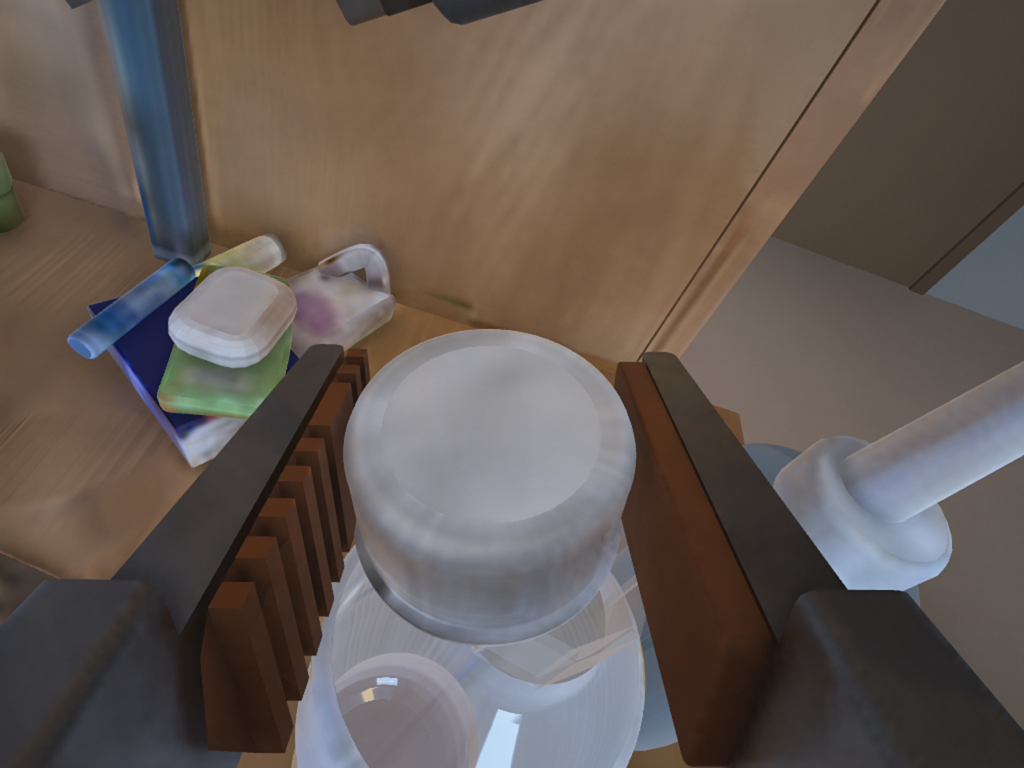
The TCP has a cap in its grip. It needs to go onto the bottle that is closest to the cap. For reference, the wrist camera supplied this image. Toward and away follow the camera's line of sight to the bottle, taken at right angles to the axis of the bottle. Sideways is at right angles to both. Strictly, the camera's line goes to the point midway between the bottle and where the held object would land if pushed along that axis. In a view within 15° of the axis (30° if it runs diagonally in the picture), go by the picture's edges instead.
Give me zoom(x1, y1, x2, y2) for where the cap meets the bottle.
zoom(210, 198, 780, 768)
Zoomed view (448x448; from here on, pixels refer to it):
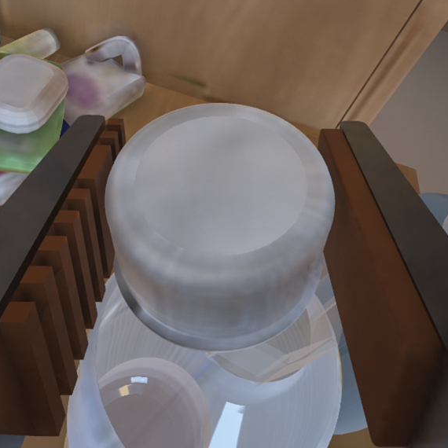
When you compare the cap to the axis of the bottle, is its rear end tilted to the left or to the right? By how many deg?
12 degrees left
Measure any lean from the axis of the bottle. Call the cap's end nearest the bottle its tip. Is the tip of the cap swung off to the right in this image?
Yes.
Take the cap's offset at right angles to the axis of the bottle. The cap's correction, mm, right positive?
11.0 mm
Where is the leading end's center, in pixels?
[219, 245]
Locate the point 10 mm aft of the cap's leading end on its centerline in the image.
[220, 208]
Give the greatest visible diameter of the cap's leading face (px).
206
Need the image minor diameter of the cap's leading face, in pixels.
188
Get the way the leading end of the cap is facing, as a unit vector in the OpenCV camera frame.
[-0.05, 0.65, 0.76]
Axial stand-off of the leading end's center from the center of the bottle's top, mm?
6.1 mm
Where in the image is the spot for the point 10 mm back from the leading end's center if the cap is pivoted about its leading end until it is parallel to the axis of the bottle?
[239, 211]
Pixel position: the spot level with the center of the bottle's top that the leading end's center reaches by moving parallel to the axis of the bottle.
[209, 263]
